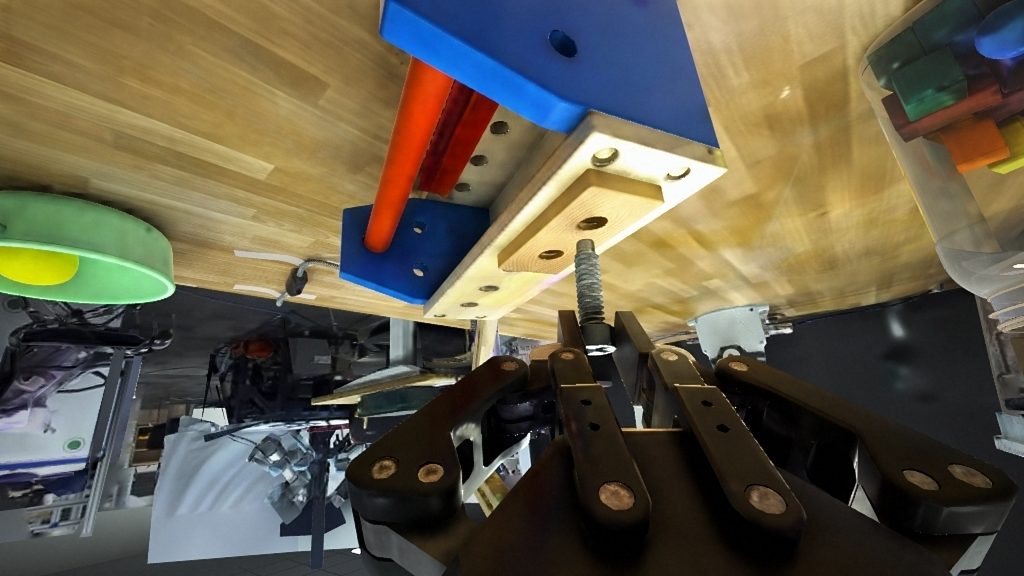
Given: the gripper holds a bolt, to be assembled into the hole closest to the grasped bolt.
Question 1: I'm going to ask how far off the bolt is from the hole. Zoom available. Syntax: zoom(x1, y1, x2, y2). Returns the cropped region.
zoom(500, 190, 660, 350)
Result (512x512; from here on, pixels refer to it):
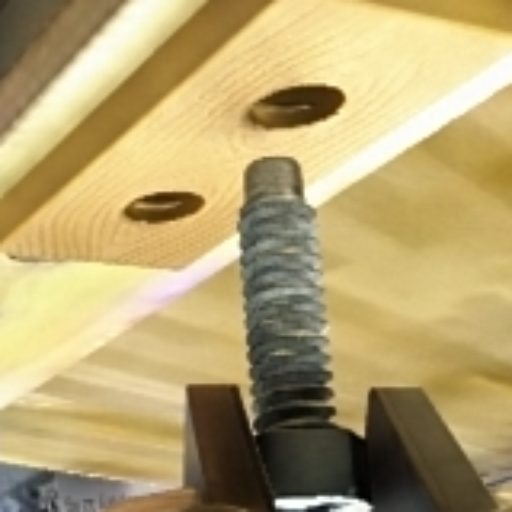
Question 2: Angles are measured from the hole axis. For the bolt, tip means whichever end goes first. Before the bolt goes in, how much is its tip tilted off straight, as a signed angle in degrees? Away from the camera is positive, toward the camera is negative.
+3°
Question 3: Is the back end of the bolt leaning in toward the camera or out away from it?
toward
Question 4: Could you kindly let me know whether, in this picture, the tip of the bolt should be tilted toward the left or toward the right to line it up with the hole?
The tip should be tilted toward the left.
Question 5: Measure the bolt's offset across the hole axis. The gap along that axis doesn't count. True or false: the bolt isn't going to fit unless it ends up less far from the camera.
True
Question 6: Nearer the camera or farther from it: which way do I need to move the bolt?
Nearer the camera.
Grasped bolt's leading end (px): [271, 166]
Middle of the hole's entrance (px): [297, 108]
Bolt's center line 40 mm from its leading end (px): [295, 433]
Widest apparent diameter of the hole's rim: 98 px
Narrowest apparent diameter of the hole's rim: 42 px
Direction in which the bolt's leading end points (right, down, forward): [-0.02, -0.93, 0.36]
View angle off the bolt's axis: 63 degrees
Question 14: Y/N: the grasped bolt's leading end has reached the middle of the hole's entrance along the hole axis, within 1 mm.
No
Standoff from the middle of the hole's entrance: 5.9 mm
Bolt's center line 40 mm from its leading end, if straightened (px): [314, 435]
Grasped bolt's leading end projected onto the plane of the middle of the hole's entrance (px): [266, 130]
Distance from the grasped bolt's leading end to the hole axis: 7.2 mm
